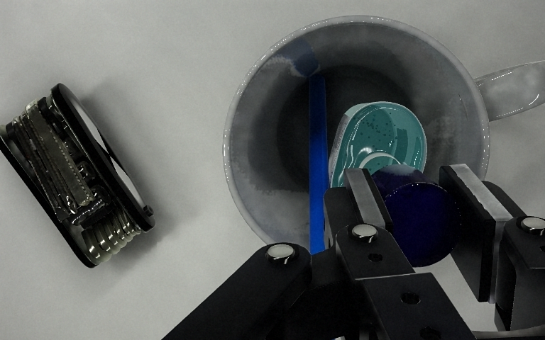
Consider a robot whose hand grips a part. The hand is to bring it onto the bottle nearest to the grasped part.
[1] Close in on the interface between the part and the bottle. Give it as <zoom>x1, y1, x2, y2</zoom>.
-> <zoom>300, 100, 470, 270</zoom>
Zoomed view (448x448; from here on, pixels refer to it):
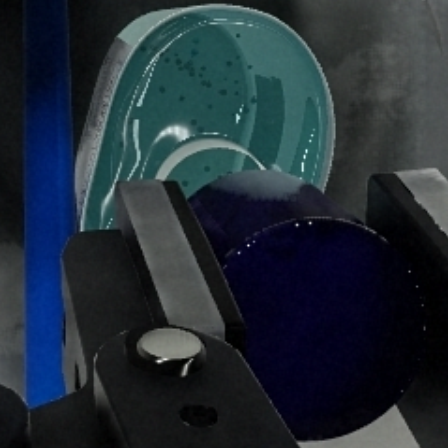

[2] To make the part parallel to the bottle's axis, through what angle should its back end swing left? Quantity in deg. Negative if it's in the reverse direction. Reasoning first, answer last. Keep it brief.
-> Leading end at (254, 264)
20 mm back along its center line: (297, 315)
If it were straight, that would be at (277, 296)
The difference has a component of 20.1 px right
At about 10.05 px/mm, that's 20.1 / 10.05 = 2.0 mm
Its back end leans asin(2.0 / 20) = 6° that way, so its leading end points left
=> 6

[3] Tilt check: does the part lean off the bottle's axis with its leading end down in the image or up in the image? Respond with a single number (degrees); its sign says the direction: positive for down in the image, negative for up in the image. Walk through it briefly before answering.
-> Leading end at (254, 264)
20 mm back along its center line: (297, 315)
If it were straight, that would be at (277, 296)
The difference has a component of 18.3 px down in the image
At about 9.67 px/mm, that's 18.3 / 9.67 = 1.9 mm
Its back end leans asin(1.9 / 20) = 5° that way, so its leading end points up in the image
=> -5

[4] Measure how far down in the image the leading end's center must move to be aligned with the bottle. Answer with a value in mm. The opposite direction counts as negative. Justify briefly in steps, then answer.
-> Leading end at (254, 264), bottle at (207, 197)
Gap along the axis ≈ 26.5 mm
Pushed straight on, it lands at (230, 231)
Its miss has a component of 33.7 px down in the image
Scale that way ≈ 7.48 px/mm
Offset = 33.7 / 7.48 = 4.5 mm
=> -4.5
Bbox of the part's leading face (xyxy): [157, 169, 352, 356]
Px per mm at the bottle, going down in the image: 7.5
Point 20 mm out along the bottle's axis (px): (221, 217)
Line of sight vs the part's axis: 19°
